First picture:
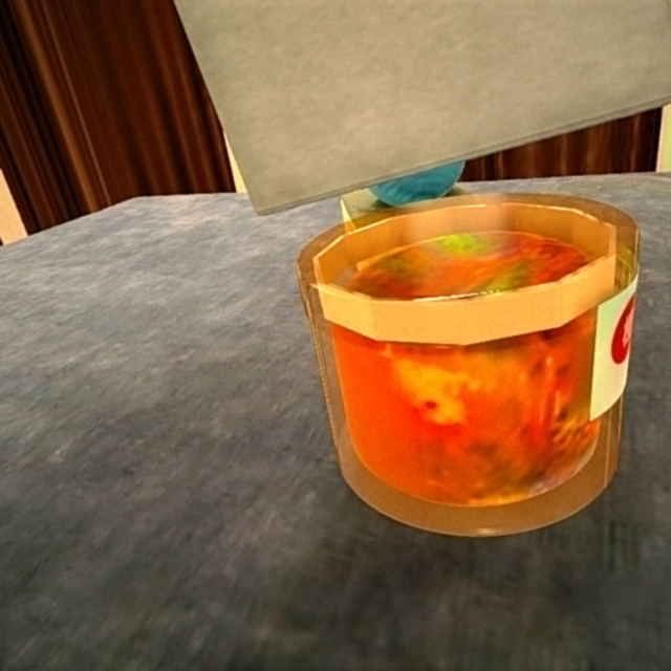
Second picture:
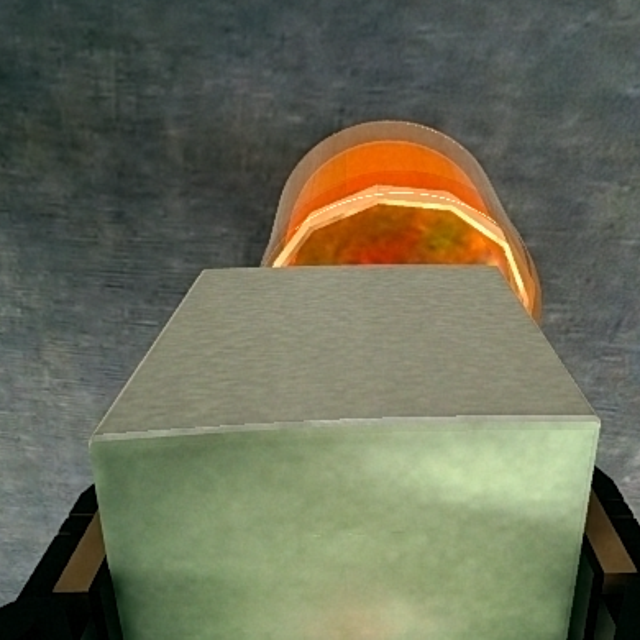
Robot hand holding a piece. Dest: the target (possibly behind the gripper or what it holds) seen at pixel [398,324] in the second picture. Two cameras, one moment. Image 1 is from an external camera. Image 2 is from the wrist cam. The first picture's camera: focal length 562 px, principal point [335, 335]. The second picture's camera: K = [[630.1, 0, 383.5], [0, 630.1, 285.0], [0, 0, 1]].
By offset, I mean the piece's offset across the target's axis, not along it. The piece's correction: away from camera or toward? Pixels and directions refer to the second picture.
Toward the camera.
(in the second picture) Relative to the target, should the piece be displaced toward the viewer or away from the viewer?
Toward the viewer
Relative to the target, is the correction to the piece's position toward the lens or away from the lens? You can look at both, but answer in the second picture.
Toward the lens
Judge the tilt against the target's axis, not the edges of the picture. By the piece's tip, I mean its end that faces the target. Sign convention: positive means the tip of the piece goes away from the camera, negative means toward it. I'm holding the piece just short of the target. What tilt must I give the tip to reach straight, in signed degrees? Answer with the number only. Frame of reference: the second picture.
-9
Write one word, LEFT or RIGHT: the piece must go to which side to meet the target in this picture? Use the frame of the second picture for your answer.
RIGHT
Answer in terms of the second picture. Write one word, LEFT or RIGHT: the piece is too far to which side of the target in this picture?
LEFT
